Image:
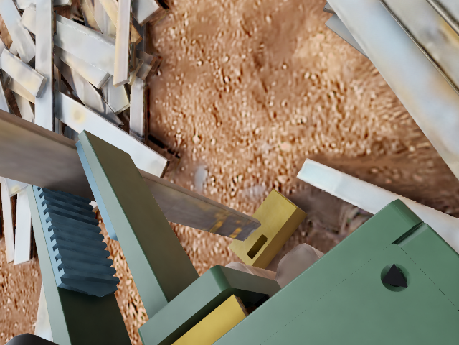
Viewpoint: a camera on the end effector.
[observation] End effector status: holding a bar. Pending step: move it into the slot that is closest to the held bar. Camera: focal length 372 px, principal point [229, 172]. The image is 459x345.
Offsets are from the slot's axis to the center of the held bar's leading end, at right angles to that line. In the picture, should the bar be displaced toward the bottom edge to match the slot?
Yes
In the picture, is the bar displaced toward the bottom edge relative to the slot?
No
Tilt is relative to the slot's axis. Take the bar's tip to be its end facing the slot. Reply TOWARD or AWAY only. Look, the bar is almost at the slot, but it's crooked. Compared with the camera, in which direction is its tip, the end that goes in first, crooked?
AWAY
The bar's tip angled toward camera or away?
away
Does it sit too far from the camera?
Yes.
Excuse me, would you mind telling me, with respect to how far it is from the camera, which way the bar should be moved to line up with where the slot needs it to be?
Nearer the camera
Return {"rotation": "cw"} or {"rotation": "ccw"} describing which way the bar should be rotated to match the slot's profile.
{"rotation": "ccw"}
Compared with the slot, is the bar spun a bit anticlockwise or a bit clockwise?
clockwise
